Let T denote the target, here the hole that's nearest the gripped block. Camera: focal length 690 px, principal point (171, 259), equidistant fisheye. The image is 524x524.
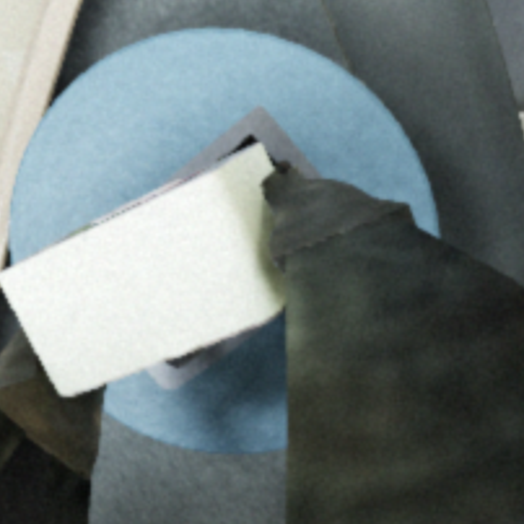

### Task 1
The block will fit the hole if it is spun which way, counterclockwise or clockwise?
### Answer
counterclockwise
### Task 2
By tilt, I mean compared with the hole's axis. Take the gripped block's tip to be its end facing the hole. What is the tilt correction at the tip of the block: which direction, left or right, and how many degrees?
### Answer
Left, 3°
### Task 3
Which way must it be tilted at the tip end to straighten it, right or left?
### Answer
left
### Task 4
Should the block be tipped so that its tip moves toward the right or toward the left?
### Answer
Its tip should move toward the left.
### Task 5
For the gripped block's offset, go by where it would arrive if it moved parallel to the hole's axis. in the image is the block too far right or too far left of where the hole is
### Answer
too far left
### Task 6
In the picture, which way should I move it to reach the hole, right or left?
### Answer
right
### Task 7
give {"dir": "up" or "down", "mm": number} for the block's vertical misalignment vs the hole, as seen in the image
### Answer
{"dir": "up", "mm": 6}
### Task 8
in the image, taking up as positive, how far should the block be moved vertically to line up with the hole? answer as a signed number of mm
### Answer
-6 mm
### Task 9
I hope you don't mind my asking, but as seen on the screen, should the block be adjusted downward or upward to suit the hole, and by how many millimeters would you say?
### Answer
Downward, 6 mm
